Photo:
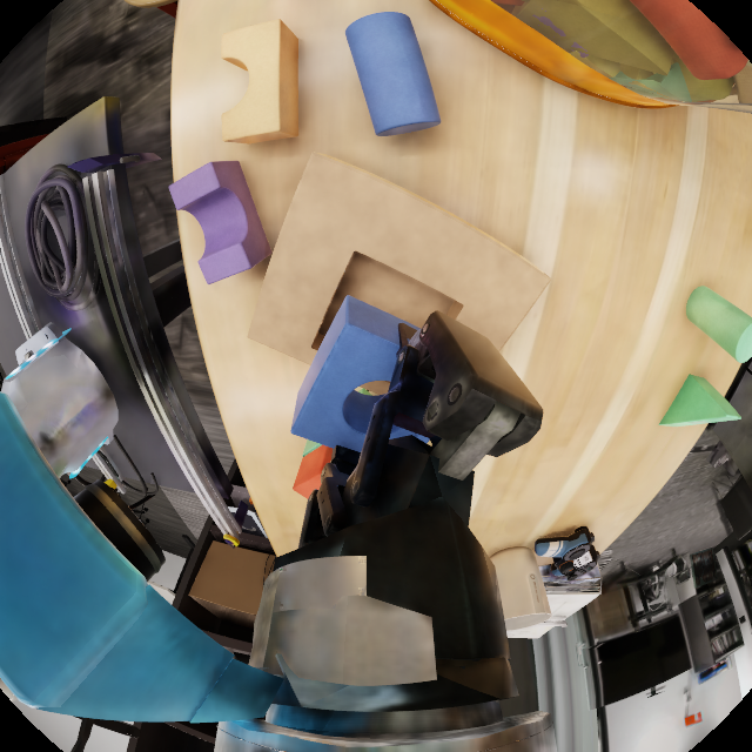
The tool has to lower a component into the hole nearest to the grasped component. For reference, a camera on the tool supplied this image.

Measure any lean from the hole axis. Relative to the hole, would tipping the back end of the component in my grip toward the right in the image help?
No

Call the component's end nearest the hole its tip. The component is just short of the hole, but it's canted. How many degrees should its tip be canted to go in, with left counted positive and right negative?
-8°
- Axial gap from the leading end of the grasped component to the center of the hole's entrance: 24.9 mm

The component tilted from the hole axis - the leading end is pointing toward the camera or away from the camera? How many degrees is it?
Away, 1 degree

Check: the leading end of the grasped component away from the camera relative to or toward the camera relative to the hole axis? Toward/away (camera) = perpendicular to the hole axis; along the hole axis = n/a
Away

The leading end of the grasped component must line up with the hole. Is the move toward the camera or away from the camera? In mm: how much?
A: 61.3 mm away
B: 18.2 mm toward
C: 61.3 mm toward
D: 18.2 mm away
B
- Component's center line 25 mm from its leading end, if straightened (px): [372, 395]
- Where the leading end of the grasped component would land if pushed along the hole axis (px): [378, 350]
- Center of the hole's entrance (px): [383, 326]
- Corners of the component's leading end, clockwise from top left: [346, 293], [458, 346], [397, 429], [296, 393]
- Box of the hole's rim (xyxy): [310, 249, 465, 391]

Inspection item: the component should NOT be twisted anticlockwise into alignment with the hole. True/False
False

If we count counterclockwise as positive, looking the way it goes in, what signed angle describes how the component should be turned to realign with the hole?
3°
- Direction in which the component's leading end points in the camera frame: [-0.07, -0.56, 0.82]
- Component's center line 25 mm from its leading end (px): [378, 395]
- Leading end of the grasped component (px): [375, 370]

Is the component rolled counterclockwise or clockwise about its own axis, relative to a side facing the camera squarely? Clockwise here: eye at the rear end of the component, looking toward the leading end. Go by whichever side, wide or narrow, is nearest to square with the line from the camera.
Clockwise
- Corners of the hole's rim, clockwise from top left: [353, 249], [465, 305], [407, 391], [310, 348]
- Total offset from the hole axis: 18.2 mm
